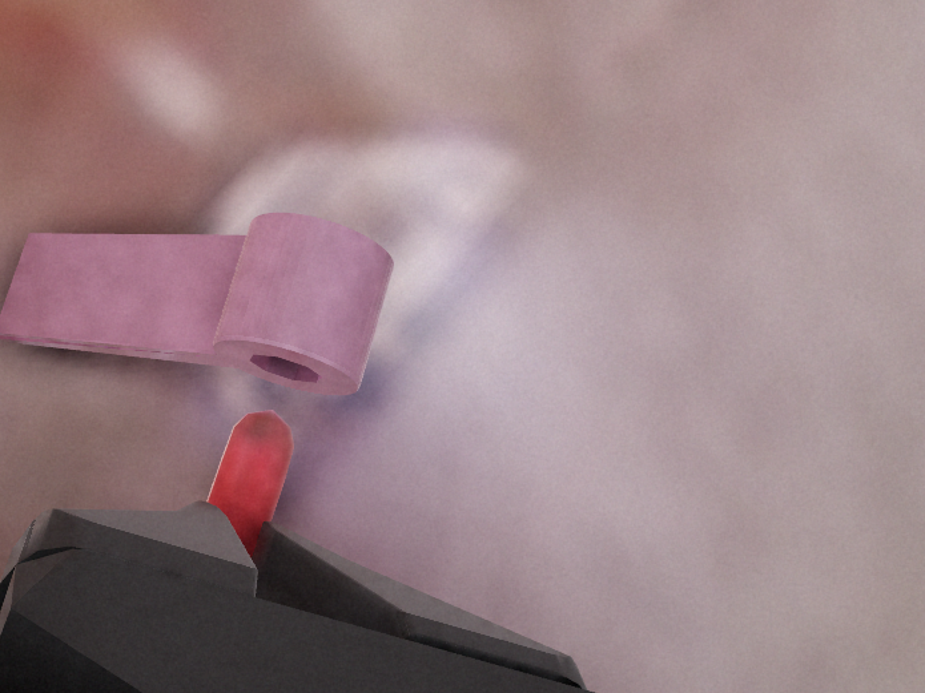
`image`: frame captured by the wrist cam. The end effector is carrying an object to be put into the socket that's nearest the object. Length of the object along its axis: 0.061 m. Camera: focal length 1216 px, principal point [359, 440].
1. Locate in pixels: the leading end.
[271, 409]

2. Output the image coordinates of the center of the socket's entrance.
[285, 368]

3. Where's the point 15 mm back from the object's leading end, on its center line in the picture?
[241, 507]

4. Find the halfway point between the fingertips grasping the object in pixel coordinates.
[223, 550]

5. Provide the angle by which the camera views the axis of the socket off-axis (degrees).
76.1°

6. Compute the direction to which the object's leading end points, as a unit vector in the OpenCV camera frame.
[0.30, -0.95, -0.05]

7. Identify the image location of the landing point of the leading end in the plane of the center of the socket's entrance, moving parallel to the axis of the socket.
[282, 374]

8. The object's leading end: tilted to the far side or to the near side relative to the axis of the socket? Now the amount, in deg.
near side, 14.8°

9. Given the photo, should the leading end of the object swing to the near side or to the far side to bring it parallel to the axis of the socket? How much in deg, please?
far side, 14.8°

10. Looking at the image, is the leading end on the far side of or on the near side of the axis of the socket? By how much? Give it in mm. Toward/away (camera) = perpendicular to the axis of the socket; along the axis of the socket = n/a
far side, 4.0 mm

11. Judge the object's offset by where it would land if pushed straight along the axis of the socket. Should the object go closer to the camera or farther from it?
Closer

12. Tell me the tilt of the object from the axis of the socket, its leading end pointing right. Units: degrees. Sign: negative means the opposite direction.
+0.8
